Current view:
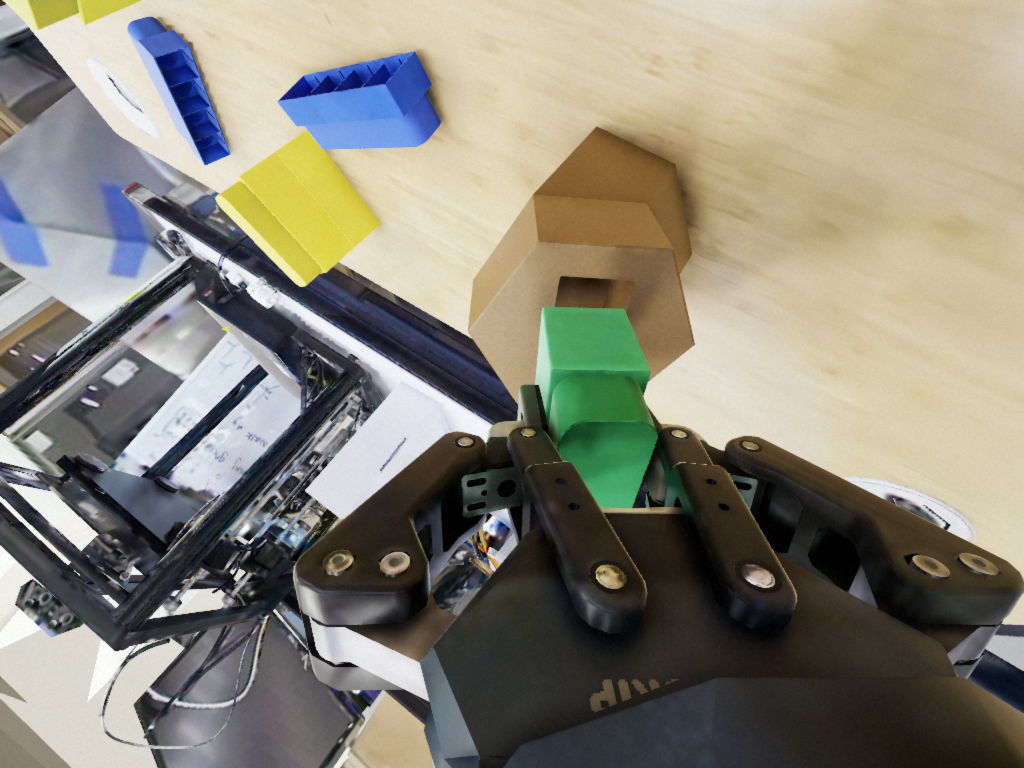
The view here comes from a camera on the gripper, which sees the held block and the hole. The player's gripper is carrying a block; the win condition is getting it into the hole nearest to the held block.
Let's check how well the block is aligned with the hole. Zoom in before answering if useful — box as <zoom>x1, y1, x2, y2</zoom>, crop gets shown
<zoom>350, 190, 800, 640</zoom>
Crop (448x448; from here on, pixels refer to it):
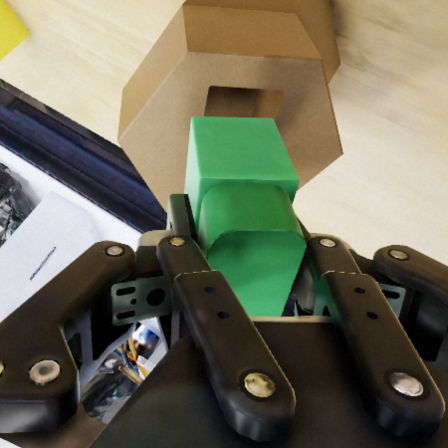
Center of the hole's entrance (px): (232, 148)
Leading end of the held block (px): (222, 182)
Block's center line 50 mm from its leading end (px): (240, 276)
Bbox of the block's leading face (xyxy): [180, 115, 274, 235]
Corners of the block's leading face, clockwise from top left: (191, 115), (274, 118), (246, 235), (180, 234)
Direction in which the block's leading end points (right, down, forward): [-0.01, -0.64, 0.77]
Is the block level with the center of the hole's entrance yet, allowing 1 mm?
No
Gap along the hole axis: 27.0 mm
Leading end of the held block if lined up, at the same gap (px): (240, 187)
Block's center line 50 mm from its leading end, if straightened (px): (238, 283)
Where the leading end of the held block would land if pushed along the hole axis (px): (215, 143)
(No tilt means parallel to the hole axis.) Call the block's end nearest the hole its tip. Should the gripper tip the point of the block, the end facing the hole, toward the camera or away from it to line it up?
Toward the camera
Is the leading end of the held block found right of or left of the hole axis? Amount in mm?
Left, 7.2 mm
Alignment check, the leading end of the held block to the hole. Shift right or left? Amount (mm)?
Right, 7.2 mm
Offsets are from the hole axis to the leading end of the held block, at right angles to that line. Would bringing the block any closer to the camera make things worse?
Yes
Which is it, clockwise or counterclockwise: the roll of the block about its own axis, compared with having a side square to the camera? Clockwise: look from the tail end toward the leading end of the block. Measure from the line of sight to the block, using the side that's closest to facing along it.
Clockwise
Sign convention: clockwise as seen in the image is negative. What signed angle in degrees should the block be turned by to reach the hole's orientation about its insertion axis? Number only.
-2
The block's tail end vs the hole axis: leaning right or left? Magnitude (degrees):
Right, 1°
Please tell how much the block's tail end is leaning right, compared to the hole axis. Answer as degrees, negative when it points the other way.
1
